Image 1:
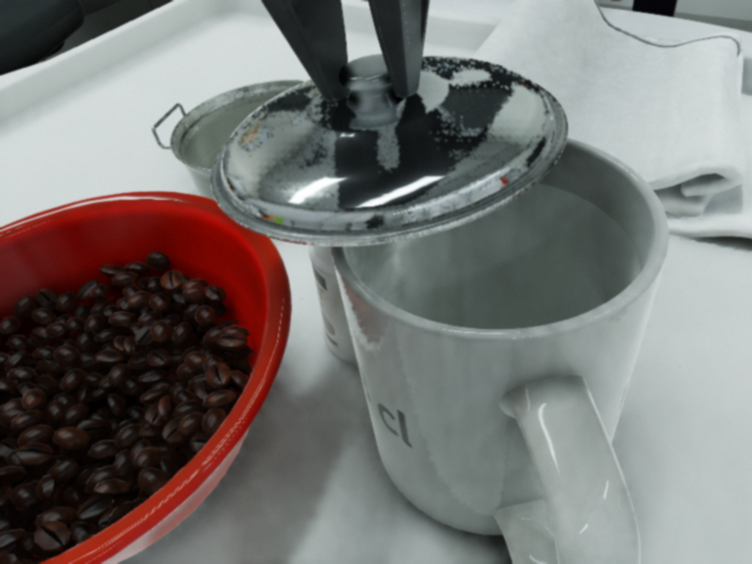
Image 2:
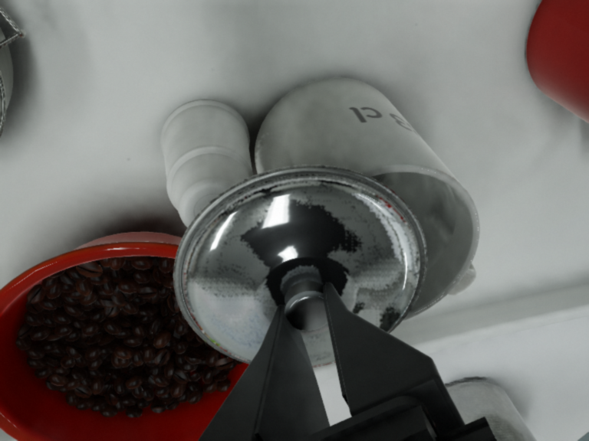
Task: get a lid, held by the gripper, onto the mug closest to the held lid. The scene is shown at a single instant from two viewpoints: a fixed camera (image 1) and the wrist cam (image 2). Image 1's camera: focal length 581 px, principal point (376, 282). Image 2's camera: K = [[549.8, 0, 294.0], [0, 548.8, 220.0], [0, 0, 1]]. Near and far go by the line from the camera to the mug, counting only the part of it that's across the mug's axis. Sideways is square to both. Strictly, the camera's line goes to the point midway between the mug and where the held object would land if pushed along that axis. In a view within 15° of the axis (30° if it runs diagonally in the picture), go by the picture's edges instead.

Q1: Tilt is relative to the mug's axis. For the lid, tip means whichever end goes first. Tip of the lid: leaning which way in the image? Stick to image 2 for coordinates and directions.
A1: Right

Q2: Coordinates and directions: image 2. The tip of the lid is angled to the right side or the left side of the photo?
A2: It is angled to the right side.

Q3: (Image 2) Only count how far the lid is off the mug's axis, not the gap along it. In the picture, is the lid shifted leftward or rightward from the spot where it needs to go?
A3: It's shifted leftward.

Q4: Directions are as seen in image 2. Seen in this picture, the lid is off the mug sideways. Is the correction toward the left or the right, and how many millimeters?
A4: Toward the right, 32.7 mm

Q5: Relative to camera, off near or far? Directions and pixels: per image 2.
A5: Near

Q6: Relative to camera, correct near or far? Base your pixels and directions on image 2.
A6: Far

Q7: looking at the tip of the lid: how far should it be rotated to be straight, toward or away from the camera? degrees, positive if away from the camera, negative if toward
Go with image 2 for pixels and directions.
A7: -2°

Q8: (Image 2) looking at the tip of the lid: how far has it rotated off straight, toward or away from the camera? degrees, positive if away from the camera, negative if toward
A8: +2°

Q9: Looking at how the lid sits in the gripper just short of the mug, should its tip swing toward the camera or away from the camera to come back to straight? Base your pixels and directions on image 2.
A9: Its tip should swing 2° toward the camera.
